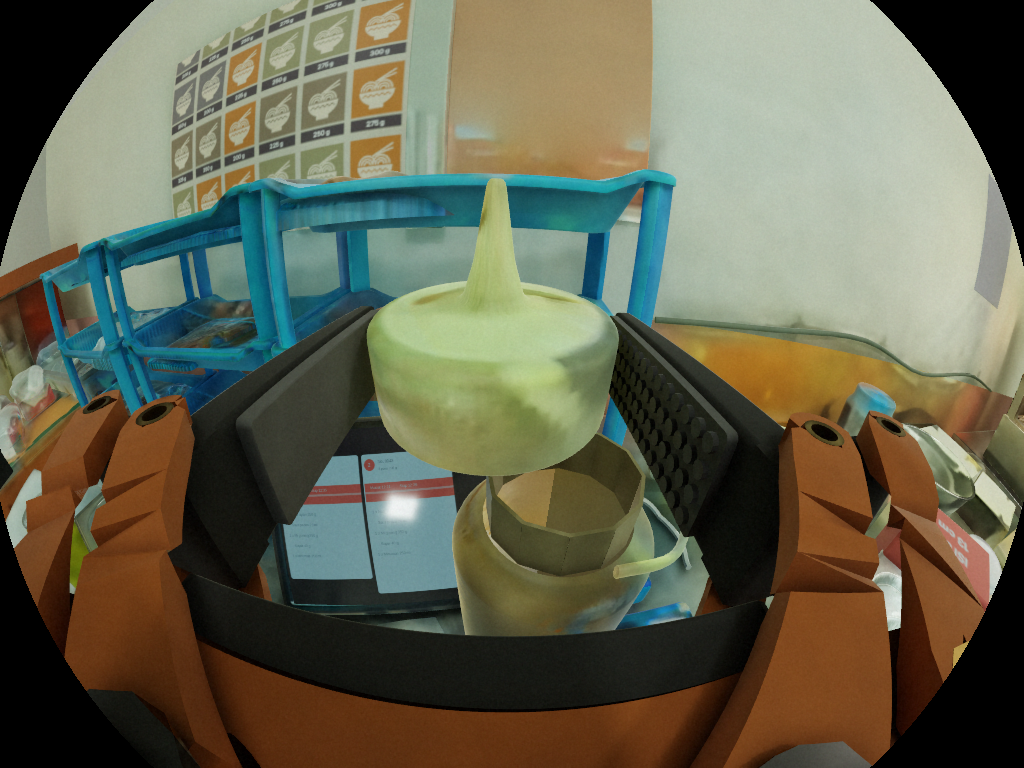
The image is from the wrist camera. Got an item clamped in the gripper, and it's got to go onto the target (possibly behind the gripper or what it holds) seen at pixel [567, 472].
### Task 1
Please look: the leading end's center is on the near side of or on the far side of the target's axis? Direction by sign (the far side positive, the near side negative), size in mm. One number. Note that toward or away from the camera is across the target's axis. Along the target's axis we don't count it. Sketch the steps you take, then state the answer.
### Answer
Leading end at [491, 396], target at [567, 472]
Gap along the axis ≈ 32.9 mm
Pushed straight on, it lands at [490, 478]
Its miss has a component of 13.7 px to the near side
Scale that way ≈ 1.96 px/mm
Offset = 13.7 / 1.96 = 7.0 mm
Final answer: -7.0
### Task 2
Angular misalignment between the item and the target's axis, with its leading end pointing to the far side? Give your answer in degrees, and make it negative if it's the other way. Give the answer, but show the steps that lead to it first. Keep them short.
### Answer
If it were straight, the item would be seen about 59° from end-on
It's seen about 56° from end-on
Its top leans 59 - 56 = 3° to the near side, so its leading end points to the far side
Final answer: 3
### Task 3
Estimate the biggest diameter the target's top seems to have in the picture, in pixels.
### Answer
161
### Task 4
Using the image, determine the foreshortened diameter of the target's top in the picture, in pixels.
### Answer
108
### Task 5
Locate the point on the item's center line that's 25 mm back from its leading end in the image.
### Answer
[493, 315]
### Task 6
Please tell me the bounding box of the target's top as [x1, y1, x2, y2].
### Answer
[486, 425, 645, 537]
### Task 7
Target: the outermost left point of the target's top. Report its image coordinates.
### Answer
[486, 464]
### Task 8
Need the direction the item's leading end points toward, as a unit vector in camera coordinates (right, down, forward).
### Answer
[-0.04, 0.85, 0.53]
